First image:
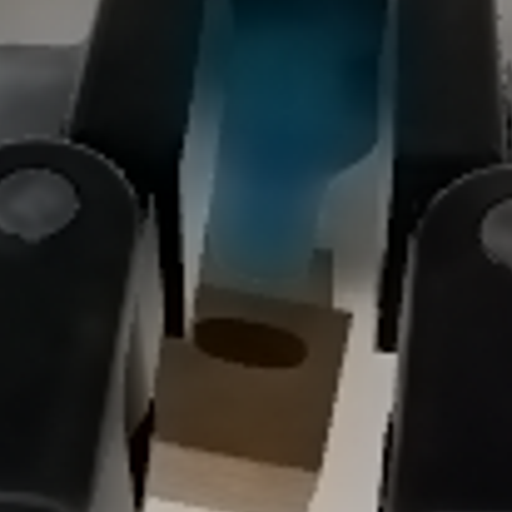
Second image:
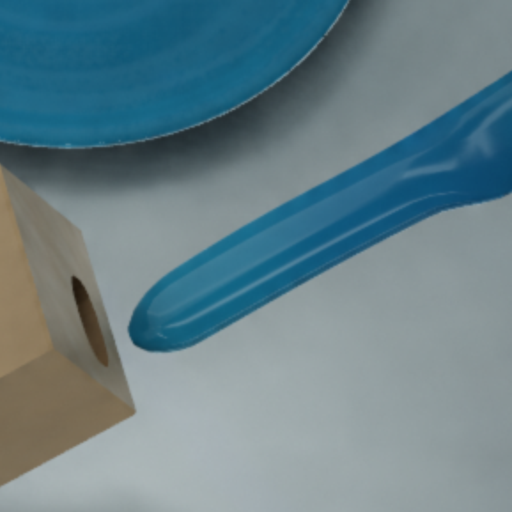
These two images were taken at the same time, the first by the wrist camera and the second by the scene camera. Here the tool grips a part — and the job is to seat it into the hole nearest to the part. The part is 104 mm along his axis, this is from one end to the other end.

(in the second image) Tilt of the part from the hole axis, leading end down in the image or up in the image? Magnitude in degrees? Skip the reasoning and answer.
down, 1°

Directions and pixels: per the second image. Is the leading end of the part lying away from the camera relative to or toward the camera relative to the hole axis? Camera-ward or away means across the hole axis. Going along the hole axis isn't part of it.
away

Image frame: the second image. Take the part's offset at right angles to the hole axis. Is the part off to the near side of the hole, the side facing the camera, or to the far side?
far

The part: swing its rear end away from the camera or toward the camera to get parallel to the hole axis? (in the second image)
away

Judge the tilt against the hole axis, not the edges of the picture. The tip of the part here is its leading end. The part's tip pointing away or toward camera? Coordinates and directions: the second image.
away

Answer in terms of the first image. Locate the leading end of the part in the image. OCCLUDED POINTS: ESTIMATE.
(258, 274)

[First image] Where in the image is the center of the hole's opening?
(248, 343)

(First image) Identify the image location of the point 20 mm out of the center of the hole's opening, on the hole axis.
(252, 298)

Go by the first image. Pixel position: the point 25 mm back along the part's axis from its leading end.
(266, 218)

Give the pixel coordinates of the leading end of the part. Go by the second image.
(132, 336)

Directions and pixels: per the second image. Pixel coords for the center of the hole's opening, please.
(89, 321)

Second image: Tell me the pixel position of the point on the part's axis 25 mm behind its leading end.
(290, 247)

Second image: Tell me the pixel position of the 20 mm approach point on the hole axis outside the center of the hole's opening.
(219, 249)

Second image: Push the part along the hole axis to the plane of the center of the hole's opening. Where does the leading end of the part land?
(121, 342)

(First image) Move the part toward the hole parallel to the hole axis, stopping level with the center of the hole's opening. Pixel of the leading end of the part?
(258, 278)

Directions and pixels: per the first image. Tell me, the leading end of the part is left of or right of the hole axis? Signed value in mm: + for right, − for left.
+0.5

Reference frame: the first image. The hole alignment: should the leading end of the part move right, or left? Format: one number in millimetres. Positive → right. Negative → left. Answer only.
-0.5
